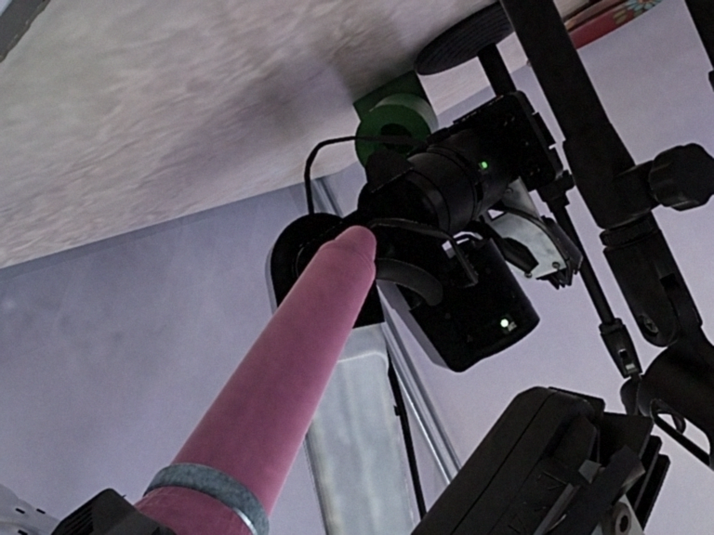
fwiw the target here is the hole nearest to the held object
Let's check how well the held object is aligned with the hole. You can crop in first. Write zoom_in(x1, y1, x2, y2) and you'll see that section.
zoom_in(170, 0, 580, 410)
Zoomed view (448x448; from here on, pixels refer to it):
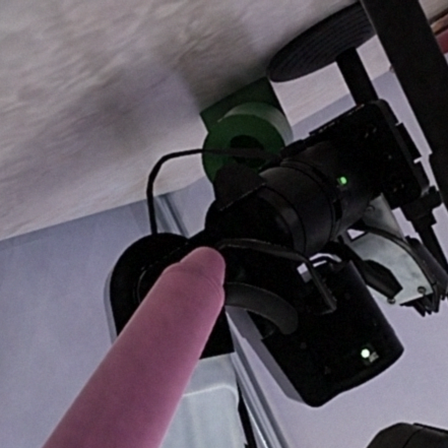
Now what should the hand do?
Swing the held object's rear end 4° right and 9° up in the image, pivoting on its leading end. Move the held object 15 mm left and 4 mm up in the image. Then slide it straight in.
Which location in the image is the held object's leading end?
[207, 262]
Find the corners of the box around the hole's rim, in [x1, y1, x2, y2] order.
[221, 134, 266, 179]
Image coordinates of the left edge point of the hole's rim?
[221, 156]
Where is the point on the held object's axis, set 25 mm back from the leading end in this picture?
[192, 290]
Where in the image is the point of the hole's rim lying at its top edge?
[244, 134]
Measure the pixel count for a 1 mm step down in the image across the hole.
1.4
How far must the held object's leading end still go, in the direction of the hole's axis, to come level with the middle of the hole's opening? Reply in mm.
Hard to tell when looking along the axis: about 184 to 237 mm. A look from the side would help.
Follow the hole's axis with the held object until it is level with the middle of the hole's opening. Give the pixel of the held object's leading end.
[263, 163]
